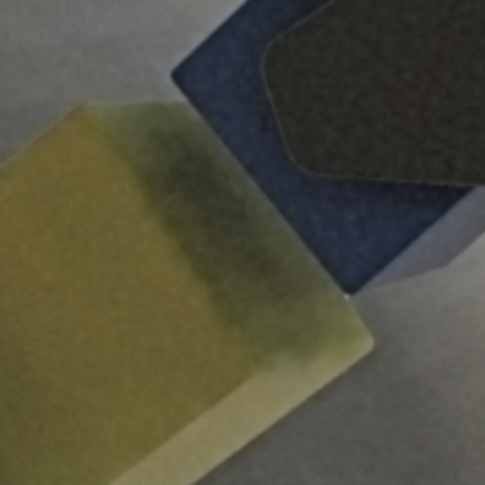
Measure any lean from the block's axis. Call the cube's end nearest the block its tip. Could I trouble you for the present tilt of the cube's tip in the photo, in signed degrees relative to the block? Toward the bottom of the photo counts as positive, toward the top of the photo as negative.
+4.3°

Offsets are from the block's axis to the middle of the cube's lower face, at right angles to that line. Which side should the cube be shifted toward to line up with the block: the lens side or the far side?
the lens side

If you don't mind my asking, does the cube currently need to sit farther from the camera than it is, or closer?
closer

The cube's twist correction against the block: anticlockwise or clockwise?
The twist correction is clockwise.

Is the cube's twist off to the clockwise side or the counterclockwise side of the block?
counterclockwise

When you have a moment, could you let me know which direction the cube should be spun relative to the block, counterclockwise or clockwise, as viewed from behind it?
Clockwise
